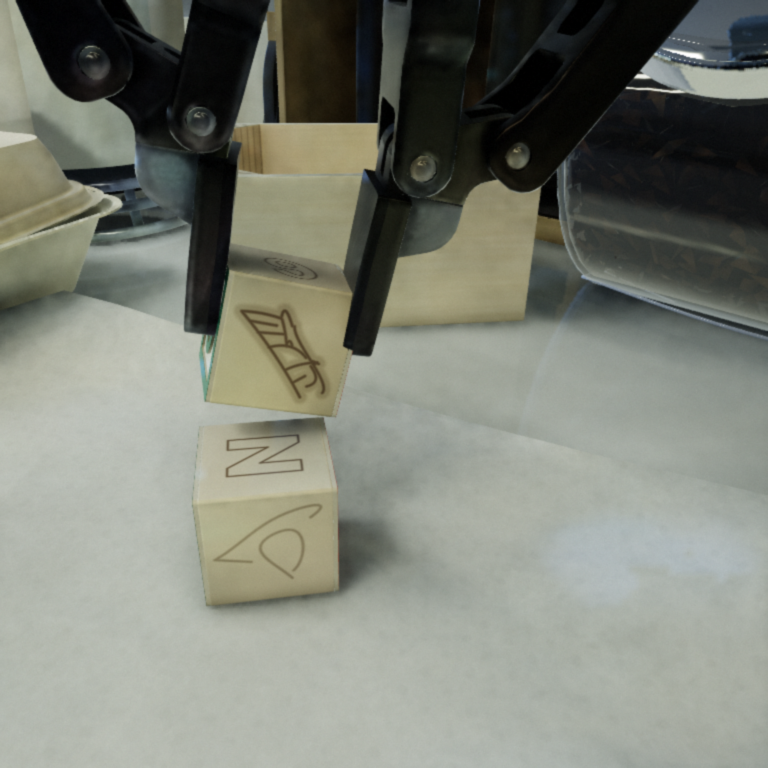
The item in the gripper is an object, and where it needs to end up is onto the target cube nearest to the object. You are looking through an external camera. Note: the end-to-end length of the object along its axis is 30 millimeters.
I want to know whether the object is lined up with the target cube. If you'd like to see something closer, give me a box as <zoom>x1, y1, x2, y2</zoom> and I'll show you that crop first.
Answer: <zoom>70, 200, 390, 520</zoom>
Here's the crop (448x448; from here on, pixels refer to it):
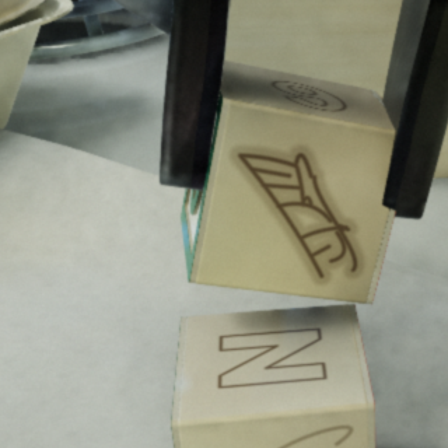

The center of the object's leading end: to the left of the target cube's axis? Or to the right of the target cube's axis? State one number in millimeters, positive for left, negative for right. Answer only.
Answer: -1.1

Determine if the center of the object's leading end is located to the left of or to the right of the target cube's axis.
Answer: Right

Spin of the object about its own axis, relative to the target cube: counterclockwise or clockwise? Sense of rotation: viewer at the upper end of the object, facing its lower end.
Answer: Counterclockwise

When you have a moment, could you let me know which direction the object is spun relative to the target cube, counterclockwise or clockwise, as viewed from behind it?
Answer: Counterclockwise

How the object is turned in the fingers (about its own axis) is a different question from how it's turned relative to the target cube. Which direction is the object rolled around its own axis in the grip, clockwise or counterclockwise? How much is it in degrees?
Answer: Counterclockwise, 7°

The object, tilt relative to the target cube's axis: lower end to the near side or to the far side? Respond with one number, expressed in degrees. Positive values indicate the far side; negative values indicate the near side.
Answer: -6

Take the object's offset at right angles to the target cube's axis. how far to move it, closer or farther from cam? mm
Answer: closer, 18.5 mm

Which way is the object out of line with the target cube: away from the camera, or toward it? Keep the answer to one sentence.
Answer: It is out of line away from the camera.

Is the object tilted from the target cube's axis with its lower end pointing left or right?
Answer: Left

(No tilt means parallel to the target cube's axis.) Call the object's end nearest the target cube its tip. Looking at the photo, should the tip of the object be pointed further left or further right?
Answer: It should be pointed further right.

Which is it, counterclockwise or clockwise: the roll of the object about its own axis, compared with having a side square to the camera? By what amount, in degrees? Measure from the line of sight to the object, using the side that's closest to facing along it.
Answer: Counterclockwise, 12°

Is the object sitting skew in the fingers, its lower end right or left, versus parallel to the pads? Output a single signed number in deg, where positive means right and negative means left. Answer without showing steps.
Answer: -3
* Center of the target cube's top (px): (271, 356)
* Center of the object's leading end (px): (271, 259)
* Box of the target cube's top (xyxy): [169, 301, 375, 423]
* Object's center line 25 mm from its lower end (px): (301, 120)
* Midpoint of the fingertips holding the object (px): (295, 181)
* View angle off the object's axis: 69°
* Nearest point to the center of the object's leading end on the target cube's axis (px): (268, 316)
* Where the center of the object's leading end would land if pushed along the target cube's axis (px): (274, 296)
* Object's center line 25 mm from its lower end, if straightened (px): (262, 122)
